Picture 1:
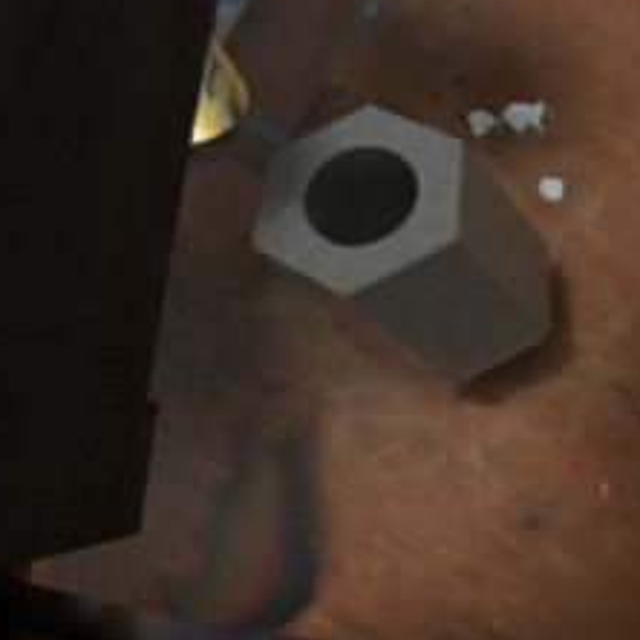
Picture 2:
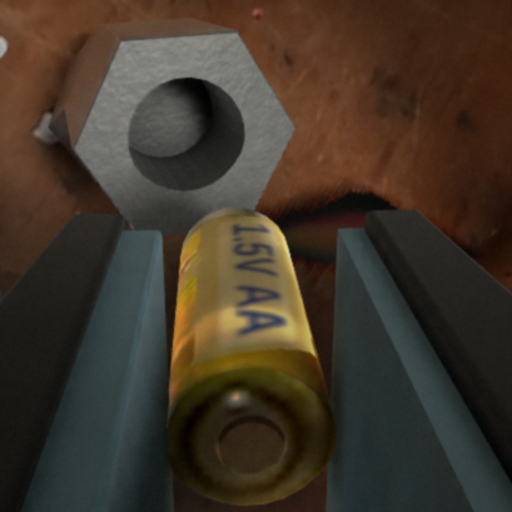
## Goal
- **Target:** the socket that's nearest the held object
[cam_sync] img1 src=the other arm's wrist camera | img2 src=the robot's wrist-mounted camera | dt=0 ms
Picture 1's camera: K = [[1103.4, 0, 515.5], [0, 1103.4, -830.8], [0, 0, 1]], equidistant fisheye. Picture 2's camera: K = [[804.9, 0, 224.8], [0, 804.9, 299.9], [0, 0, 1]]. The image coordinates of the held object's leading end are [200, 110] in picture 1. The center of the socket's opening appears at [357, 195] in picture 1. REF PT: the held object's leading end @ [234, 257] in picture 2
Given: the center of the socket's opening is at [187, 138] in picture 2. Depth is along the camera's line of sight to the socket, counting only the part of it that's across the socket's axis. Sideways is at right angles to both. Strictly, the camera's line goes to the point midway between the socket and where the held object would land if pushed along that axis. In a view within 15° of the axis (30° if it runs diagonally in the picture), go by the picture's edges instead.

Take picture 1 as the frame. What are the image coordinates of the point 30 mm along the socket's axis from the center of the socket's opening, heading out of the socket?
[267, 97]

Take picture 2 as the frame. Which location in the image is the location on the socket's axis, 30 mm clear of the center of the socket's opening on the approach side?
[227, 182]

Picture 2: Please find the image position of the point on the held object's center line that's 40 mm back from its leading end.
[249, 415]

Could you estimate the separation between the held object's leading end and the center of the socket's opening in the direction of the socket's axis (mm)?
28.2 mm

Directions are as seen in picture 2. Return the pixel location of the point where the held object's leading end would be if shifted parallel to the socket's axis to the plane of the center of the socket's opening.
[197, 203]

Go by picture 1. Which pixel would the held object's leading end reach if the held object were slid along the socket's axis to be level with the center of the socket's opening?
[289, 202]

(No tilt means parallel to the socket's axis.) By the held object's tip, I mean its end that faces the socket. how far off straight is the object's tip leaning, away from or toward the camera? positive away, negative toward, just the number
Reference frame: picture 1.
-8°

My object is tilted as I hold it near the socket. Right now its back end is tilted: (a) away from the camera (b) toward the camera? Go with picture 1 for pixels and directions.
a

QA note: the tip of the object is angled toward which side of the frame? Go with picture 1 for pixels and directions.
Left

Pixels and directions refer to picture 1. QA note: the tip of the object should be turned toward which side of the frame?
Right

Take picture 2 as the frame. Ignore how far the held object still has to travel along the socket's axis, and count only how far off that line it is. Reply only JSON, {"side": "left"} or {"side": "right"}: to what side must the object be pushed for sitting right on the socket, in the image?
{"side": "left"}

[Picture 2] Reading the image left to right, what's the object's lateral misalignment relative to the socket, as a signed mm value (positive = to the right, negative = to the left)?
+1.4 mm

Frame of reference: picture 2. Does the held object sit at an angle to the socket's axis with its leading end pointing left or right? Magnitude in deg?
Right, 11 degrees

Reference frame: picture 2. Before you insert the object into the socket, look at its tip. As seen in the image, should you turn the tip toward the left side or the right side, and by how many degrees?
The left side, 11 degrees

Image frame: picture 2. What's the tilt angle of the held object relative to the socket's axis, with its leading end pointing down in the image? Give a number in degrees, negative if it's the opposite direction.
-1

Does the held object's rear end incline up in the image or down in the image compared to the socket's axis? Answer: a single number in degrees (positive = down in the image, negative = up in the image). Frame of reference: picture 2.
1
